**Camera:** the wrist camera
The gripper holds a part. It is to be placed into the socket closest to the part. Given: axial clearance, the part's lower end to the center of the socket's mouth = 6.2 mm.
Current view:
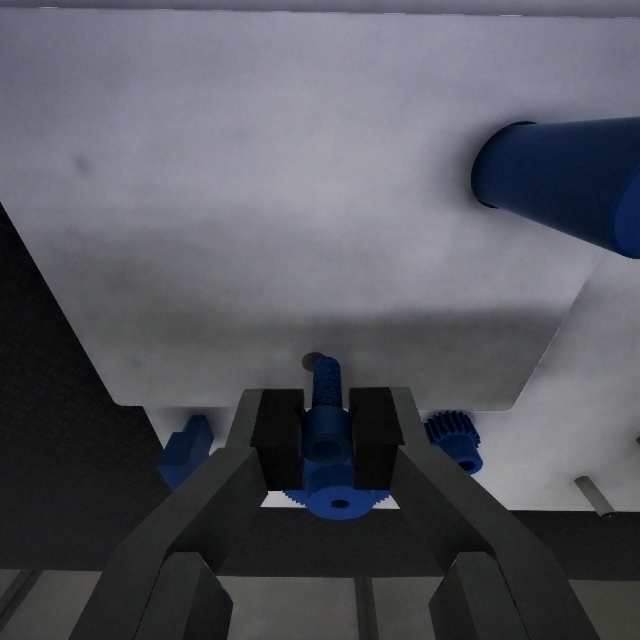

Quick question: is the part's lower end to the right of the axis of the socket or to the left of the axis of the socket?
Right

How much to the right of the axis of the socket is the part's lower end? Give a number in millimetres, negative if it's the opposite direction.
3.9

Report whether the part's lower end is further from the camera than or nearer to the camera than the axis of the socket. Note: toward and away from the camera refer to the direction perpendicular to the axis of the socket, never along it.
Nearer

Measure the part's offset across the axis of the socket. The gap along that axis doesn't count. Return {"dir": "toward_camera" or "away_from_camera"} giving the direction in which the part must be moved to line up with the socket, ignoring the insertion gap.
{"dir": "away_from_camera"}

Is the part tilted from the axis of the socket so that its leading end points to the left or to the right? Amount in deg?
1° right
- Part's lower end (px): (327, 366)
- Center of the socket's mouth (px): (314, 362)
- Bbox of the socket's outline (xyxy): [301, 352, 328, 372]
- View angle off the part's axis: 43°
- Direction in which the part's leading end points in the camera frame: [0.02, -0.55, 0.83]
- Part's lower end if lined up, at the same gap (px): (314, 376)
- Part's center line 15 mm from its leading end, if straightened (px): (328, 405)
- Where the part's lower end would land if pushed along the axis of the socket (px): (326, 353)
